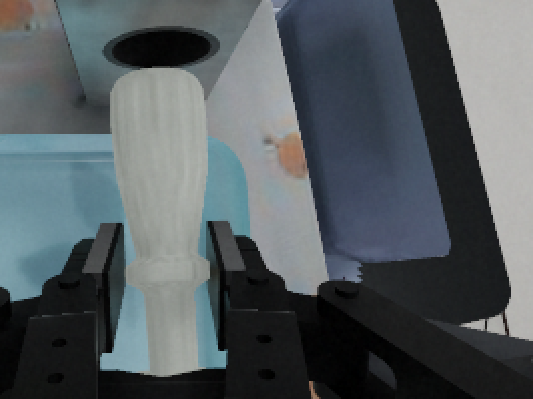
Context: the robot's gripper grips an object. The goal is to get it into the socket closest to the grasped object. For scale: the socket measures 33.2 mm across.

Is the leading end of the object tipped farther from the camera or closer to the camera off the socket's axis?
farther
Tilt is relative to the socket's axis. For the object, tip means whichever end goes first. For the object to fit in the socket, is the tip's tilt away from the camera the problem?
Yes
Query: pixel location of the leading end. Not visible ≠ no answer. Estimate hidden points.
(156, 82)
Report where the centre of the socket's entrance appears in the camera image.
(161, 51)
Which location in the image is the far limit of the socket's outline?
(162, 67)
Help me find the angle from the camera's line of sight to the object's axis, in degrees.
69 degrees
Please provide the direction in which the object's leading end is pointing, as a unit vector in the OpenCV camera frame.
[-0.07, -0.97, 0.23]
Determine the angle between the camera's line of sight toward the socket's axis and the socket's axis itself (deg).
69 degrees
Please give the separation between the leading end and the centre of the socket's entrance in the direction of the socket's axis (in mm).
11 mm
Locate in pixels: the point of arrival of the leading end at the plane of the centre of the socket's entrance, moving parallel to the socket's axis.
(154, 51)
